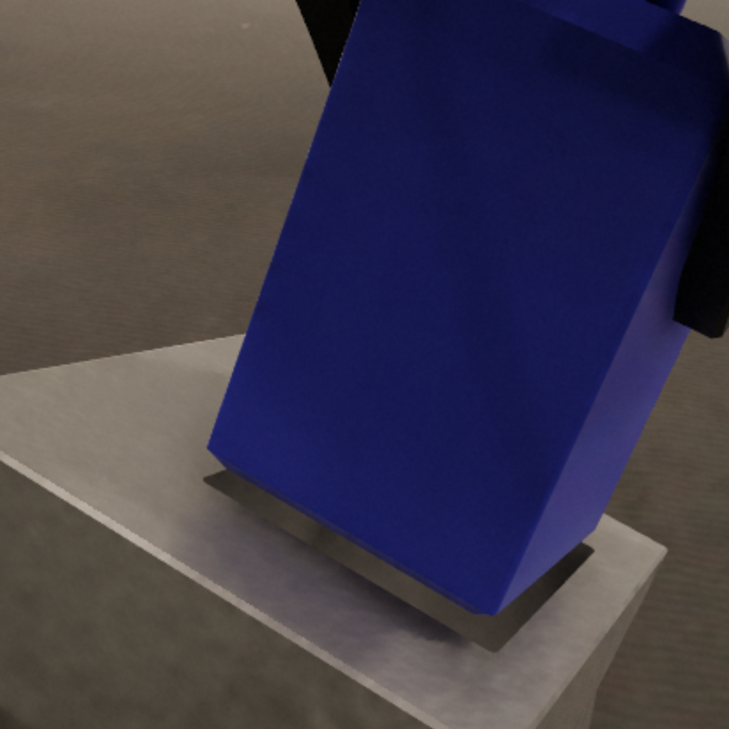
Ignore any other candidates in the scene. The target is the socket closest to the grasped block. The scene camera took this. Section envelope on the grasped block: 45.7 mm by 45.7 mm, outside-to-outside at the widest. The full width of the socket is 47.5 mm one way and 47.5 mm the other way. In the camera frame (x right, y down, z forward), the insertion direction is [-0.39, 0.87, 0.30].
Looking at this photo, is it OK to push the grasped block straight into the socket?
Not yet. Shift the grasped block 1 mm to the right and 3 mm away from the viewer. Then guide it straight in.
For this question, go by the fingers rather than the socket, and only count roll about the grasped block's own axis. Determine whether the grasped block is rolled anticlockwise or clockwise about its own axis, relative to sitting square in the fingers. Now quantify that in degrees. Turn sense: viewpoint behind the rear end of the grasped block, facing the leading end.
1° clockwise
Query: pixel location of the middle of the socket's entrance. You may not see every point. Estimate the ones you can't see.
[417, 518]
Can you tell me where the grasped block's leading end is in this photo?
[414, 502]
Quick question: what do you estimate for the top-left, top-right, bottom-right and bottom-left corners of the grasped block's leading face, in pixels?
[203, 460], [363, 412], [588, 537], [485, 627]
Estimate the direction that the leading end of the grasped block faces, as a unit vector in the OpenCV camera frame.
[-0.39, 0.88, 0.29]
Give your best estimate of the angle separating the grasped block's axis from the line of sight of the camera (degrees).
67
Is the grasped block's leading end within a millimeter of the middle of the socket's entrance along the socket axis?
no
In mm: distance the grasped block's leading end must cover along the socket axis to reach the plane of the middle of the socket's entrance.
3 mm
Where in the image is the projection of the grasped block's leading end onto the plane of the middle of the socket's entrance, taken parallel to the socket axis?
[406, 522]
